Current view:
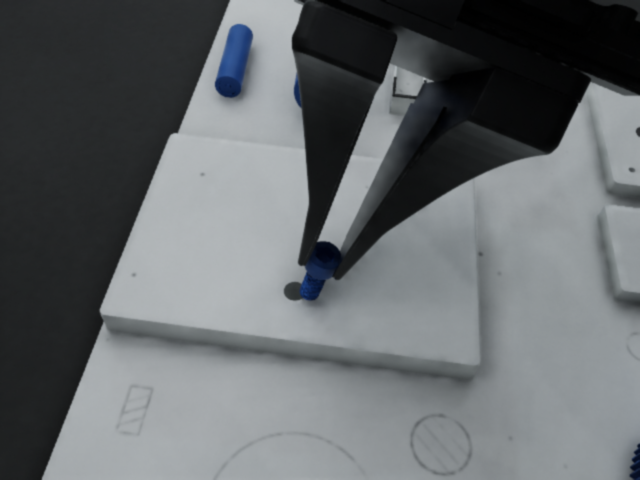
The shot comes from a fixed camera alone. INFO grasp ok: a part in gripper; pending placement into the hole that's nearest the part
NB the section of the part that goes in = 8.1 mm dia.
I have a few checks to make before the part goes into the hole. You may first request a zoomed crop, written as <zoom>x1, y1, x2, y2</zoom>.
<zoom>260, 220, 360, 320</zoom>
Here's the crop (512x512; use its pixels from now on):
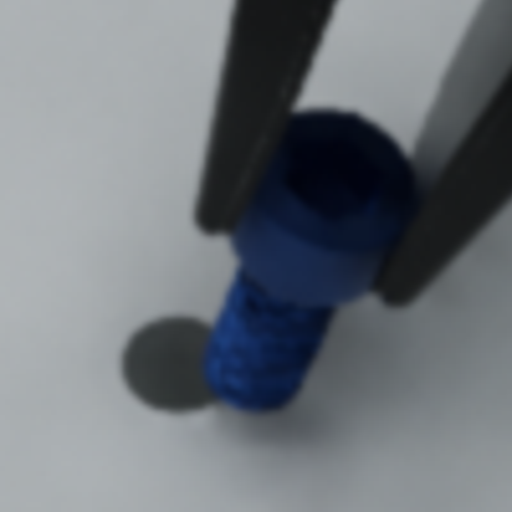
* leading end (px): (251, 371)
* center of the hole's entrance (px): (178, 363)
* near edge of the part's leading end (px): (249, 417)
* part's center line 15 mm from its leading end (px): (293, 273)
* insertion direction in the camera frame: [-0.05, 0.61, 0.79]
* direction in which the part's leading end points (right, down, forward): [-0.23, 0.56, 0.79]
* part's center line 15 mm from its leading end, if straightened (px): (258, 264)
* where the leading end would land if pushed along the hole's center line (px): (250, 389)

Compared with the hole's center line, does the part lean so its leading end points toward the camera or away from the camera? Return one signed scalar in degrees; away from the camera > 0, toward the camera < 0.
2

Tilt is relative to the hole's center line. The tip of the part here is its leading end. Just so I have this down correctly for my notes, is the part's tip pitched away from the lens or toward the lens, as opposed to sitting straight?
Away

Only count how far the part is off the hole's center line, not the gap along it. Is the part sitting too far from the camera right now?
No

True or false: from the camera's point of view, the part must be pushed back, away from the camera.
True

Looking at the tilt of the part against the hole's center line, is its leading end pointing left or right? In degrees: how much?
left, 10°

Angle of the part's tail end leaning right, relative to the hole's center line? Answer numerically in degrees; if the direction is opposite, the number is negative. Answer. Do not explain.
10
